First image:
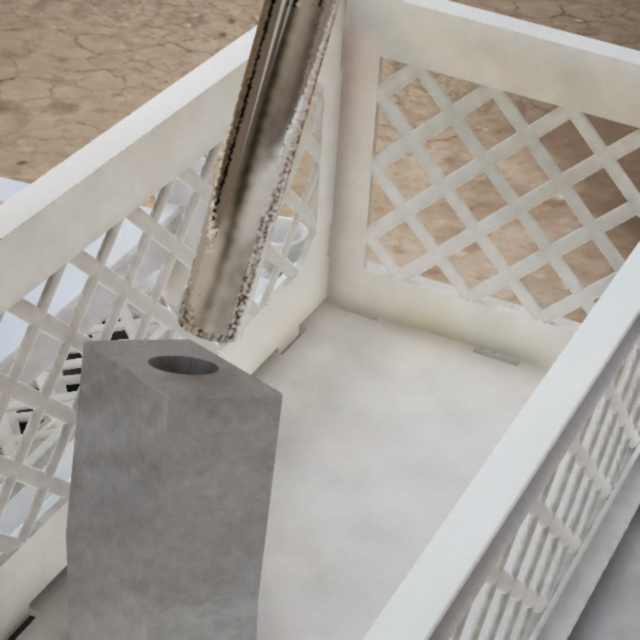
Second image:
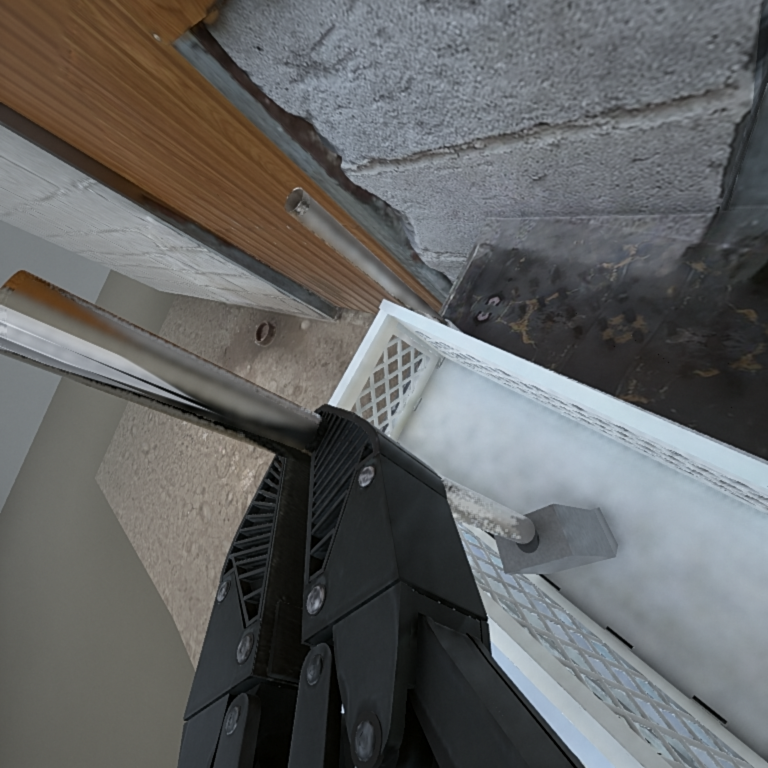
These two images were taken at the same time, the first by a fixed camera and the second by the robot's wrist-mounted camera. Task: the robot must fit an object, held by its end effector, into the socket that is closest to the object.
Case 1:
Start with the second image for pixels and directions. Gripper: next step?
Tilt the object's tail end 7° toward the bottom of the picture and 12° further from the camera, pivoting on its leading end. Shift the object 5 mm toward the bottom of the picture and 4 mm further from the camera. Then push it straight in.
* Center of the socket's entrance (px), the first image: (183, 365)
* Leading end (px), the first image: (210, 327)
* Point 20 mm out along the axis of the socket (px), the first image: (192, 281)
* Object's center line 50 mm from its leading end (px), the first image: (266, 126)
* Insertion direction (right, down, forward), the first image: [-0.12, 0.97, 0.22]
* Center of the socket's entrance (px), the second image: (526, 538)
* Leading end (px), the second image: (521, 529)
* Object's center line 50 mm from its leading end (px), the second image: (481, 512)
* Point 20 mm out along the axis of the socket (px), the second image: (506, 536)
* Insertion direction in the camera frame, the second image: [0.81, 0.28, 0.52]
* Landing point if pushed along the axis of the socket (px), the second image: (532, 530)
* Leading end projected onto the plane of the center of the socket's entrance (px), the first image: (205, 370)
